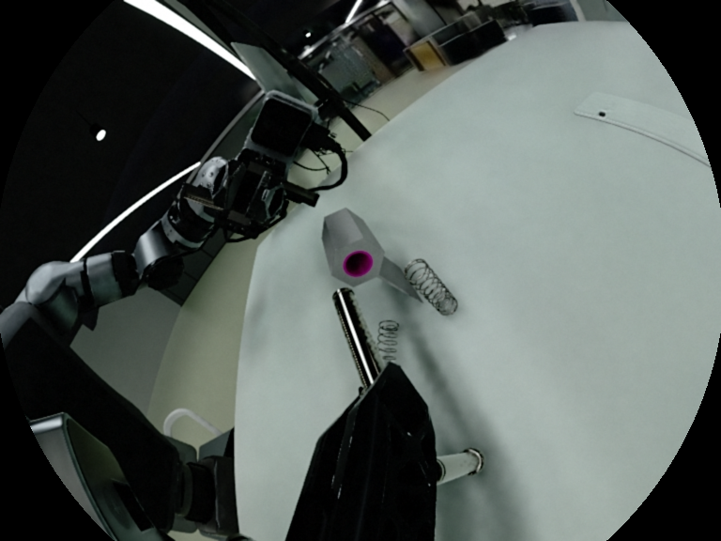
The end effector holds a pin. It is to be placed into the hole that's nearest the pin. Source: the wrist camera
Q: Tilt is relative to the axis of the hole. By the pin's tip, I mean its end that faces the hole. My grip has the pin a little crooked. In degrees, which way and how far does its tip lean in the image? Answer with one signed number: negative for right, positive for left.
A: 2°
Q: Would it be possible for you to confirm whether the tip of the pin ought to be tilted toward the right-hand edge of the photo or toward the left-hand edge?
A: It ought to be tilted toward the right-hand edge.
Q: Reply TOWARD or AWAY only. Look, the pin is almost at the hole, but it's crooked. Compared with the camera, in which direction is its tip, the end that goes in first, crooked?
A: TOWARD
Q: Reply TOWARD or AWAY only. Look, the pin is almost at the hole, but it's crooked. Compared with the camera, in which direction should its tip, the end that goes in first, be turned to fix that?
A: AWAY
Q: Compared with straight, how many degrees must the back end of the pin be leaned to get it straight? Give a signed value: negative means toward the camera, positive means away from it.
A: -8°
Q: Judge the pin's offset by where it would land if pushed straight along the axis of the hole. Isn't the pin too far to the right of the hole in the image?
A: No
